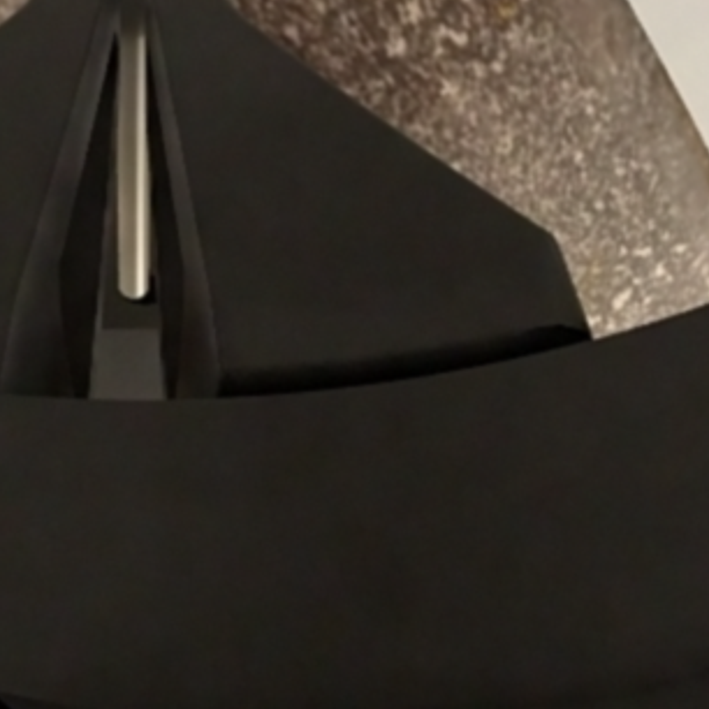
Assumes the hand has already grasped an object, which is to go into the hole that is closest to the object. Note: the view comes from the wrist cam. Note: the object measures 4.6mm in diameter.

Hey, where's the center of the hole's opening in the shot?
(146, 289)

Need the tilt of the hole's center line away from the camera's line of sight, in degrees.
47

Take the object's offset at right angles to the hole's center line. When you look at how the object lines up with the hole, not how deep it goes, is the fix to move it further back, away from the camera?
Yes

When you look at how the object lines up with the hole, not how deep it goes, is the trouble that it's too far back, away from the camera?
No

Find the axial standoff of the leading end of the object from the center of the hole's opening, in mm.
6

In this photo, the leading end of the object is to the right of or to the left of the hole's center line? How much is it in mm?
2 mm left

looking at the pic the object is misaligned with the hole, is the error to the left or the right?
to the left

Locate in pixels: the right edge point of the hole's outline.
(171, 288)

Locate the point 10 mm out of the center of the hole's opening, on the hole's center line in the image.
(145, 248)

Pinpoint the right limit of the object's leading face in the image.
(148, 291)

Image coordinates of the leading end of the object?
(134, 291)

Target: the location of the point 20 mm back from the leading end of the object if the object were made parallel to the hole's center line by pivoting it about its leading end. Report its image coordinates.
(131, 199)

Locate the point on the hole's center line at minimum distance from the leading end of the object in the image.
(145, 265)

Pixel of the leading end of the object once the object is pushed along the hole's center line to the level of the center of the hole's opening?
(134, 315)

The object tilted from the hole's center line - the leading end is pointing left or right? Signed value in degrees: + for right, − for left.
-1
